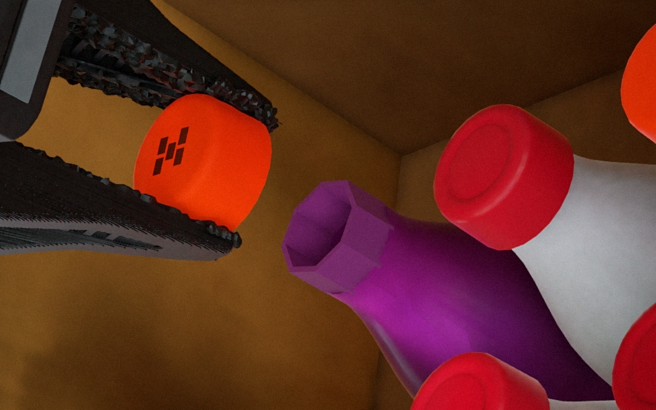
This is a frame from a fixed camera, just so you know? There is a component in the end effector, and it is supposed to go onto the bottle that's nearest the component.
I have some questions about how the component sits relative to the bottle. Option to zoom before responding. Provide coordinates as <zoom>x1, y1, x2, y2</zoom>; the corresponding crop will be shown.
<zoom>160, 60, 440, 340</zoom>
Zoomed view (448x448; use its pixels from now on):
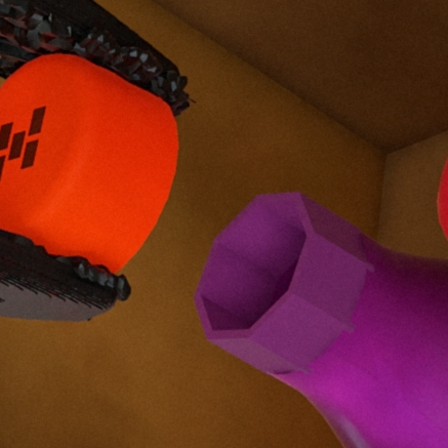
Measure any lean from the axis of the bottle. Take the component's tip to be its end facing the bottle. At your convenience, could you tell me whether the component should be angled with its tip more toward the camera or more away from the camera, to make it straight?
Toward
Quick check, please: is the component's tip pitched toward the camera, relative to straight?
No
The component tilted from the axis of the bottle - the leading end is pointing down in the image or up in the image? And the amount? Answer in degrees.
Up, 4 deg
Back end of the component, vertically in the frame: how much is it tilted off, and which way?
4°, down
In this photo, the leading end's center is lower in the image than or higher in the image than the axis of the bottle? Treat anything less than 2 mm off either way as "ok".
ok
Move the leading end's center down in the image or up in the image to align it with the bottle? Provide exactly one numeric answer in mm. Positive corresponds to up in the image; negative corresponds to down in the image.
1.5
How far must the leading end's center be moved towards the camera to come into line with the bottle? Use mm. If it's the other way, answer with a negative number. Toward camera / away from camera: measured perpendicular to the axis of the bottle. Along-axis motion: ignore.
-2.9
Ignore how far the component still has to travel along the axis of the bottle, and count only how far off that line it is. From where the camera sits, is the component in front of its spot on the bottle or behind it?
in front
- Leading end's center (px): x=105, y=189
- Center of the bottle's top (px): x=253, y=265
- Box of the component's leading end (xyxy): [35, 89, 178, 290]
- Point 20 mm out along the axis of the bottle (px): x=151, y=204
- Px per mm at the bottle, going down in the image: 7.0
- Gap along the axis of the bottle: 29.4 mm
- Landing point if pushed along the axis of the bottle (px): x=257, y=280
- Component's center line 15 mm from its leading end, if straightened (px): x=24, y=141
